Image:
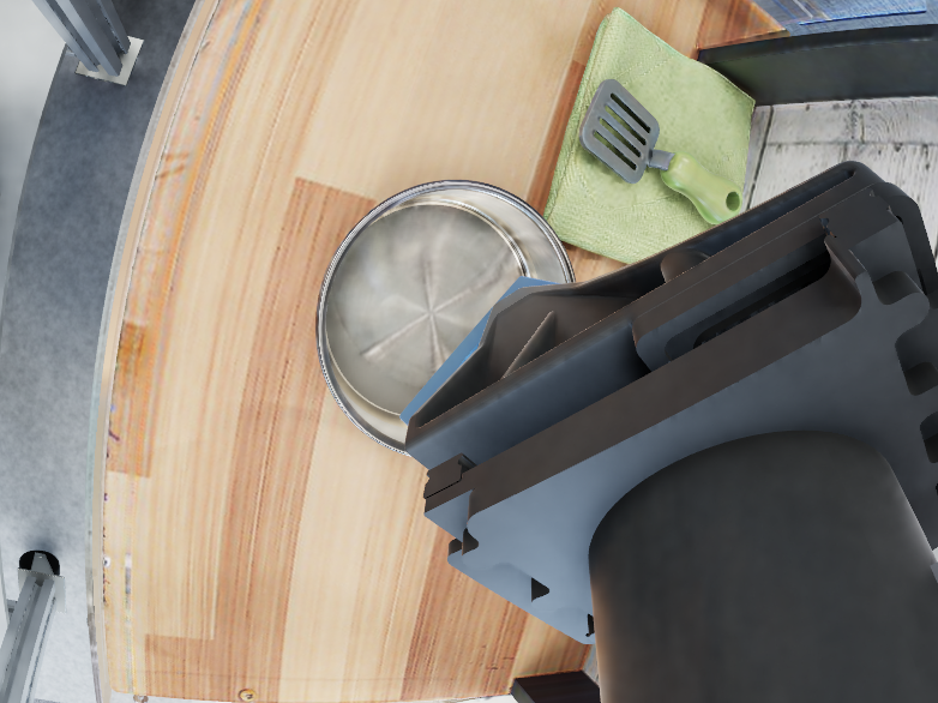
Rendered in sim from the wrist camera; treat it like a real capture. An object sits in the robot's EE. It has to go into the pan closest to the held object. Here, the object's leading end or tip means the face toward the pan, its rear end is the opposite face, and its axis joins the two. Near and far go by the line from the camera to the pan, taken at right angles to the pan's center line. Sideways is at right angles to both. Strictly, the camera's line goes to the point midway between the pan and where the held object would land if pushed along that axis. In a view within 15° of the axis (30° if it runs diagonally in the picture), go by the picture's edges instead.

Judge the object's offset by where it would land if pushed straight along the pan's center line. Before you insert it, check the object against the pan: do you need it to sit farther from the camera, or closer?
Closer

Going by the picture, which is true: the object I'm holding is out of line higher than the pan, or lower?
lower

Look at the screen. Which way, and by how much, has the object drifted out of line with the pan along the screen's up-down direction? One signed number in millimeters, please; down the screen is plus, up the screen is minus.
+10.2 mm

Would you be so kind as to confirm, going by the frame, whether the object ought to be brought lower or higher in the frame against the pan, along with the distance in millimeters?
Higher, 10.2 mm
